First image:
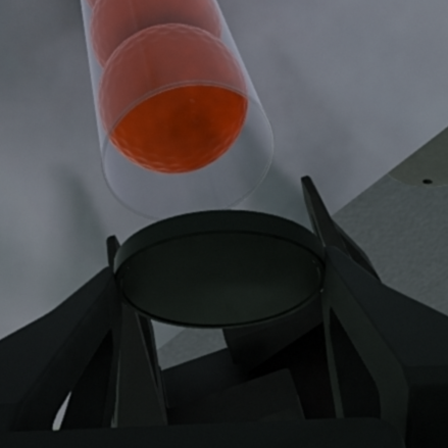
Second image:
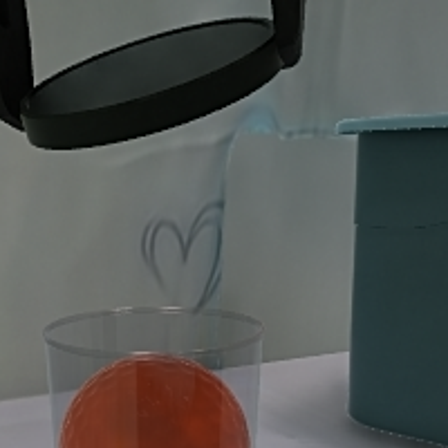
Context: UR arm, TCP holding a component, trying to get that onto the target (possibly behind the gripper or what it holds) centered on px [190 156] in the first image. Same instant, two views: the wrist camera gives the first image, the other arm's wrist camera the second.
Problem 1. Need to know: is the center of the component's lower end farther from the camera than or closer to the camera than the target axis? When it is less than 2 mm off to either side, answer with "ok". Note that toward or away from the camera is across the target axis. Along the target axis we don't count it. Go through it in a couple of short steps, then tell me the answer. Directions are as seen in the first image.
The first image: leading end at (220, 264), target at (190, 156)
The second image: leading end at (151, 96), target at (153, 326)
Let g be the gap along the axis, d the offset away from the first image's camera, and s the offset to the right in the first image
s ≈ 0.1 mm
In the first image it looks 25.0 mm out along the axis: 0.62 g + 0.79 d = 25.0
In the second image it looks 39.4 mm out along the axis: 0.98 g - 0.2 d = 39.4
Solving: g = 40.2 mm, d = 0.1 mm
Final answer: ok

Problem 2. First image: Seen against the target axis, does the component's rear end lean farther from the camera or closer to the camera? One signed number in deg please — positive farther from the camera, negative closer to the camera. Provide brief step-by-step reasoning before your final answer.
If it were straight, the component would be seen about 46° from end-on
It's seen about 63° from end-on
Its rear end leans 63 - 46 = 17° farther from the camera, so its leading end points closer to the camera
Final answer: 17

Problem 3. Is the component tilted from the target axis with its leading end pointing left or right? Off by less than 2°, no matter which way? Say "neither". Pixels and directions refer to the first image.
Right

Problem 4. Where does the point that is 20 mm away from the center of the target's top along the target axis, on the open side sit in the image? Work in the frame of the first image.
(204, 205)

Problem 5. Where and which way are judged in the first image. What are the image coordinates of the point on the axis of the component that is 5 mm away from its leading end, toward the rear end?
(221, 285)

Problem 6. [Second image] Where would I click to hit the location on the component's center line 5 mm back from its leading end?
(144, 64)

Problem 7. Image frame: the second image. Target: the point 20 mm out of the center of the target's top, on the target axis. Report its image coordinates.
(152, 220)

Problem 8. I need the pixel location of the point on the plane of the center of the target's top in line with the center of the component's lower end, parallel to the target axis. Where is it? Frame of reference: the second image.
(154, 326)

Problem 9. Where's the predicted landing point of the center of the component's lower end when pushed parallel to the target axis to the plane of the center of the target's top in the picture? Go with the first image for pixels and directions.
(191, 157)

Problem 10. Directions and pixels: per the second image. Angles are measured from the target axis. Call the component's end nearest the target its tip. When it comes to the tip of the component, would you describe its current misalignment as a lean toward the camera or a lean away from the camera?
Away
